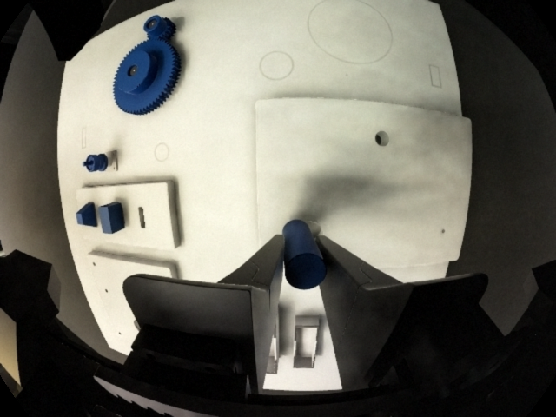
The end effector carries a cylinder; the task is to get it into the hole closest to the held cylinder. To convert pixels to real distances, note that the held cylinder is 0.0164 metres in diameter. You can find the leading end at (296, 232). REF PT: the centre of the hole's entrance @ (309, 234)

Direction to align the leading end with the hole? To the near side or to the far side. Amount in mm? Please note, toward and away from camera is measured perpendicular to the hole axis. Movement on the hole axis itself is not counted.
2.9 mm to the far side
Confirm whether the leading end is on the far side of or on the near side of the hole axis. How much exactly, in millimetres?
2.9 mm to the near side
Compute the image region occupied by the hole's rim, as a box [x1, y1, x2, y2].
[295, 221, 323, 247]
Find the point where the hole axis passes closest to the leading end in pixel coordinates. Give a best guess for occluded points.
(309, 236)
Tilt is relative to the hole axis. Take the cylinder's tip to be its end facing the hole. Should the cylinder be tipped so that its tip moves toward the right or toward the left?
Its tip should move toward the right.
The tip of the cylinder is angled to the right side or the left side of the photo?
It is angled to the left side.
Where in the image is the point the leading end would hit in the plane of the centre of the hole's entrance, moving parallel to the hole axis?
(296, 230)
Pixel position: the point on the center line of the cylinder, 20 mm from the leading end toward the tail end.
(299, 245)
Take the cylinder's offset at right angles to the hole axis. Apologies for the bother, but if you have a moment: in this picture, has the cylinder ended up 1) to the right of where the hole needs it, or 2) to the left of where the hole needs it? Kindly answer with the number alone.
2
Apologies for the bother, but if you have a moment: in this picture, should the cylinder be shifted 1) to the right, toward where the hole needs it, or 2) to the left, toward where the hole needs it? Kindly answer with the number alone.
1
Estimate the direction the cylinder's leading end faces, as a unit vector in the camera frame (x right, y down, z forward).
[0.00, -0.21, 0.98]
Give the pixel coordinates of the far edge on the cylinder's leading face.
(297, 245)
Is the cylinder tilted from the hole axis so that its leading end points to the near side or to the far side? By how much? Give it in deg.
1° to the near side
